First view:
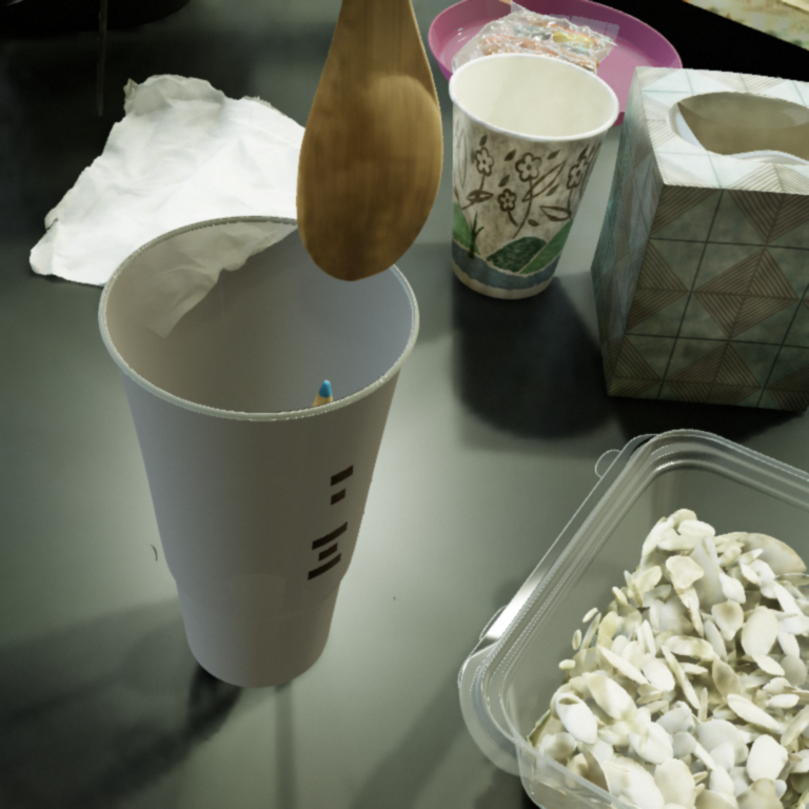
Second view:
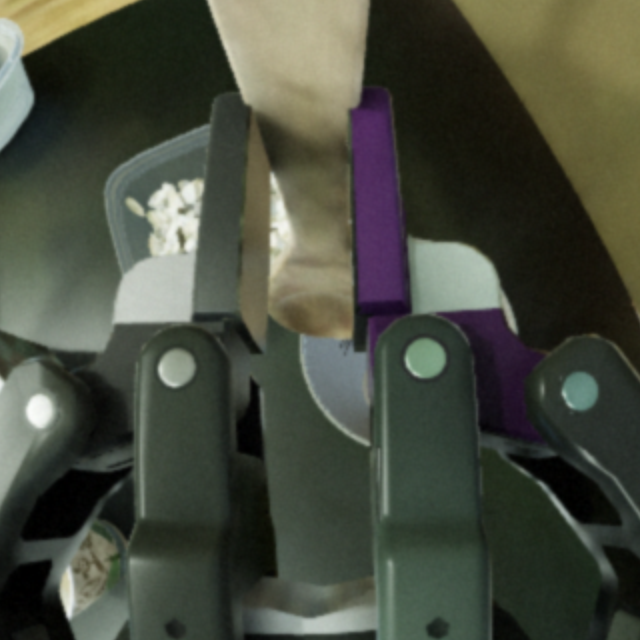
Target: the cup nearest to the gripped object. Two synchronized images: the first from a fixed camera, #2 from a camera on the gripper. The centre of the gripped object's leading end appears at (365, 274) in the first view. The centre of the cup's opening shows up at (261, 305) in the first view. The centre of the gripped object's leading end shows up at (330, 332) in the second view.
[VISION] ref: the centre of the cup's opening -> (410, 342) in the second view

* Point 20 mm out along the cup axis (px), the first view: (261, 253)
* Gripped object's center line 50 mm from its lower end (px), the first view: (365, 138)
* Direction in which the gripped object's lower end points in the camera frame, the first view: [-0.03, 0.70, 0.71]
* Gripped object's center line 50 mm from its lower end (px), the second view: (326, 304)
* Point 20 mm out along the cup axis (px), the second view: (412, 333)
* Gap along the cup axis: 3 mm
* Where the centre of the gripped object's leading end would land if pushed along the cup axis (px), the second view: (331, 333)
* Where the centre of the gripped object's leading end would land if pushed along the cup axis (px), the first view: (364, 281)

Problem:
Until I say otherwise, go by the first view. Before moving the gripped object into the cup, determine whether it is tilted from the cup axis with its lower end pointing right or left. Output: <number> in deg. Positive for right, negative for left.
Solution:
+4

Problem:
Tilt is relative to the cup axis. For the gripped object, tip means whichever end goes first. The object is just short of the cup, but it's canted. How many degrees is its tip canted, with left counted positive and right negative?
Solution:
-4°

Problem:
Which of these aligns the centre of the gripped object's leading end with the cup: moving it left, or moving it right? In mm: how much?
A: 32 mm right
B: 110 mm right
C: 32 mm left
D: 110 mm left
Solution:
C

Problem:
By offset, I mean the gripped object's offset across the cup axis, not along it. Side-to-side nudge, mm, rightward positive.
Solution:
-32 mm

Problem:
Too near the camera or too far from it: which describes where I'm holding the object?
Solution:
Too far from it.

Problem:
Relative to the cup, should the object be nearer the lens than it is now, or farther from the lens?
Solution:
Nearer

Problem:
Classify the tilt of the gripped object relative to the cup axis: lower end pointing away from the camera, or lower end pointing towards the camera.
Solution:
Away
